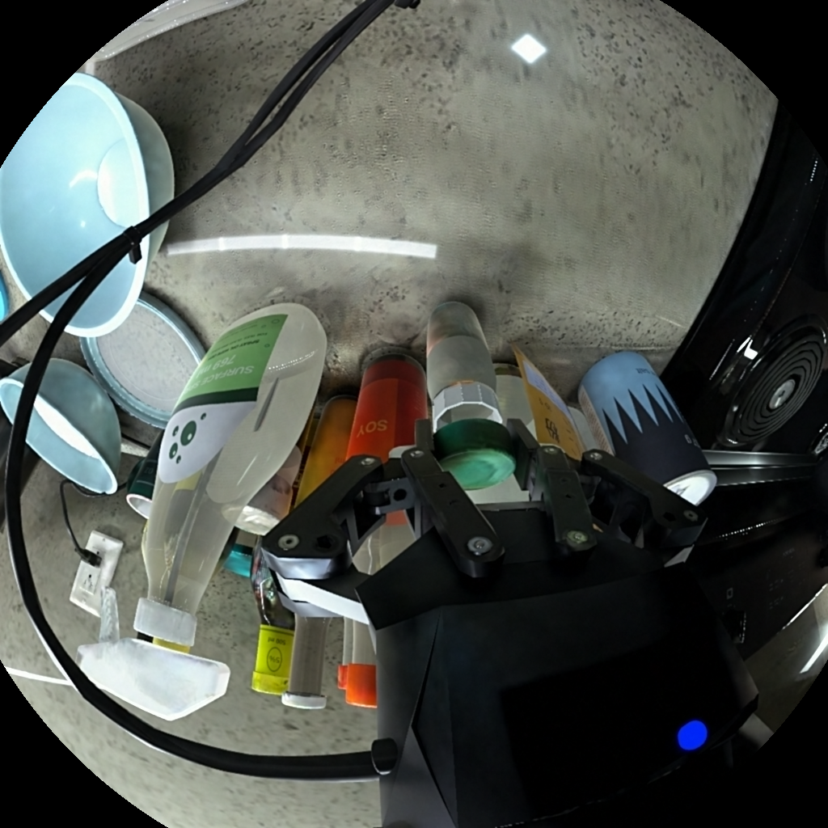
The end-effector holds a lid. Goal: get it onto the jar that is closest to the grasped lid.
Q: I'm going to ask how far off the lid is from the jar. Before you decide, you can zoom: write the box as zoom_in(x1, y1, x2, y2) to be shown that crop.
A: zoom_in(390, 380, 520, 510)
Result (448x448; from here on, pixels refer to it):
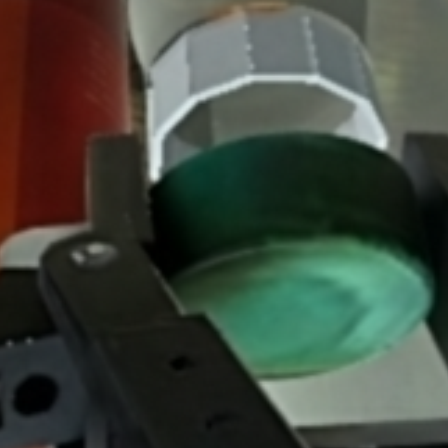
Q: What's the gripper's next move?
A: Swing the lid's back end 4° toward the camera, pivoting on its leading end. Then guide it straight on.
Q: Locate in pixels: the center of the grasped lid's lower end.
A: [274, 215]
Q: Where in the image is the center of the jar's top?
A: [268, 158]
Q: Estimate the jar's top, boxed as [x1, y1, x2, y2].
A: [149, 73, 385, 230]
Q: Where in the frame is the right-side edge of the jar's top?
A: [386, 141]
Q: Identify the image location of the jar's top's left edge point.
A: [150, 173]
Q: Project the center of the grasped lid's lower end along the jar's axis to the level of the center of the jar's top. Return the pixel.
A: [266, 155]
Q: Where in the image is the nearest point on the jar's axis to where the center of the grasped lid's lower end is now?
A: [276, 217]
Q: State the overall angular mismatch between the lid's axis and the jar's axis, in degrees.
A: 4°
